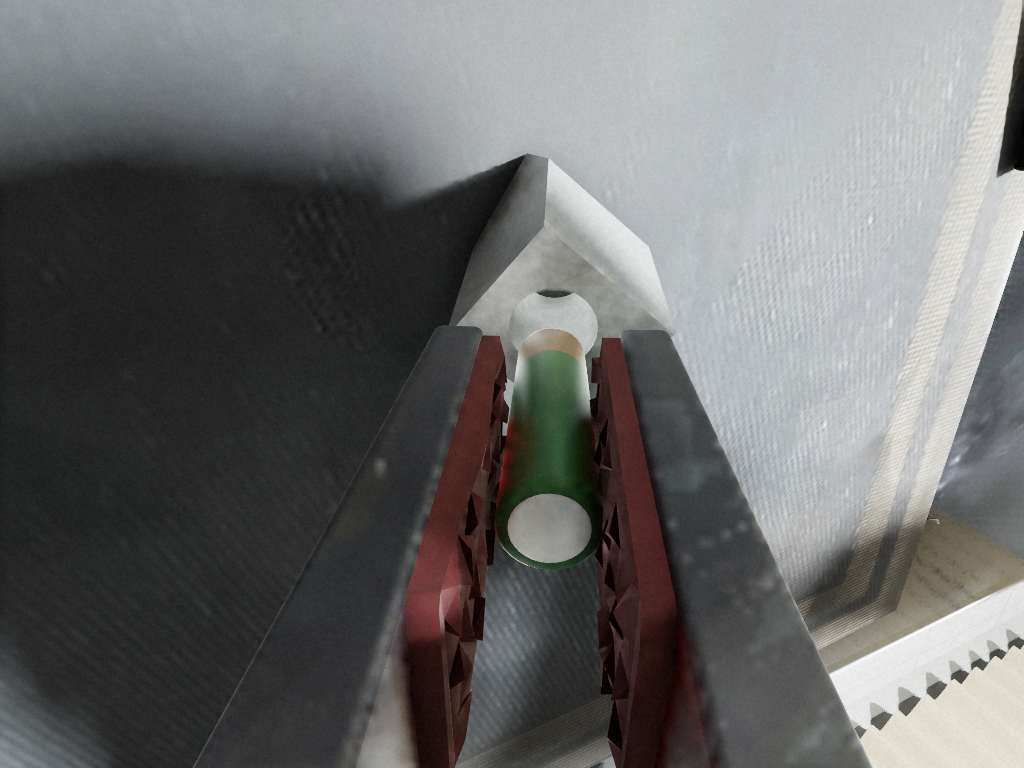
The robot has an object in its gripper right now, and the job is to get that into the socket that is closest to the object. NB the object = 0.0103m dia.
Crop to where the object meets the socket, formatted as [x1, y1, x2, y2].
[310, 180, 700, 570]
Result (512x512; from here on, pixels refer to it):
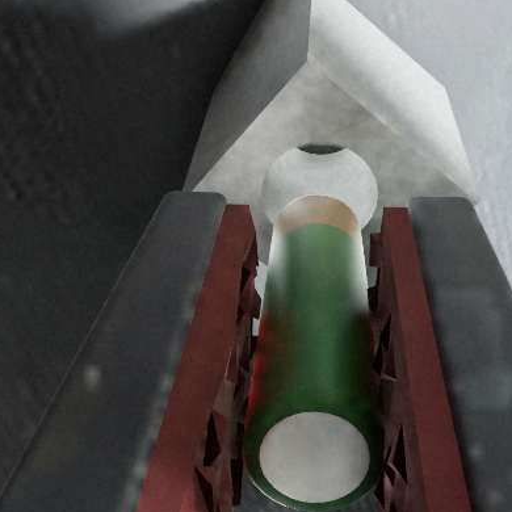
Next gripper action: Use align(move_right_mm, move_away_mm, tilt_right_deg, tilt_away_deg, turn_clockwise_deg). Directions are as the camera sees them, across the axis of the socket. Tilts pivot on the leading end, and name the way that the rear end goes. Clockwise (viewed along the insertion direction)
align(0.2, -2.2, 0, 10, 0)
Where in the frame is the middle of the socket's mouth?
(319,196)
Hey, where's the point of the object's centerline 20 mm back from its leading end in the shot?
(316,304)
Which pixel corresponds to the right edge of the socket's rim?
(377,197)
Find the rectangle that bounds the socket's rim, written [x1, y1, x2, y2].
[261, 142, 377, 245]
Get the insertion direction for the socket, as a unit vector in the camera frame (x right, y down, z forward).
[0.07, -0.55, 0.83]
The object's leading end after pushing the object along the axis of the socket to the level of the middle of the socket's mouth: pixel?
(317,211)
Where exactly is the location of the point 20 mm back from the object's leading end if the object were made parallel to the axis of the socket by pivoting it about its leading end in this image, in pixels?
(314,334)
